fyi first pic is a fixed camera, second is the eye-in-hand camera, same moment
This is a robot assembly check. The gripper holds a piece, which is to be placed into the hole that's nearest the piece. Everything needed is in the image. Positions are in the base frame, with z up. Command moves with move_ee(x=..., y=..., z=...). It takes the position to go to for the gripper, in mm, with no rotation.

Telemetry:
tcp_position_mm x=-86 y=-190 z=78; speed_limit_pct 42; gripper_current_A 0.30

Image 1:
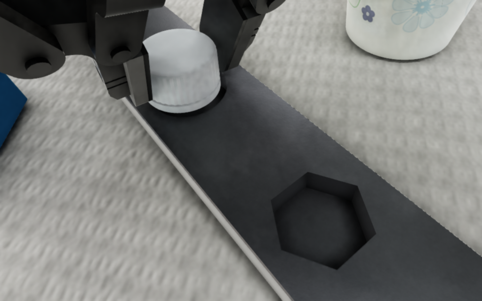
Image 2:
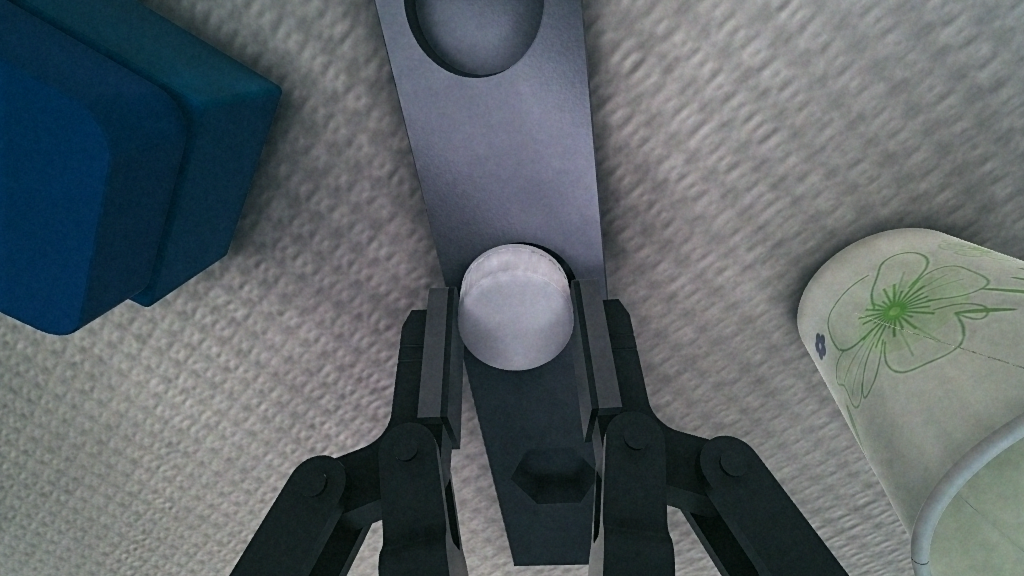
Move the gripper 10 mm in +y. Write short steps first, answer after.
Now at x=-86 y=-190 z=78
Move by x=0 y=10 z=0
x: -86 + 0 = -86
y: -190 + 10 = -180
z: 78 + 0 = 78
Answer: move_ee(x=-86, y=-180, z=78)
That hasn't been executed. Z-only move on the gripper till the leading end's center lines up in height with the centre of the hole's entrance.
move_ee(x=-86, y=-190, z=76)
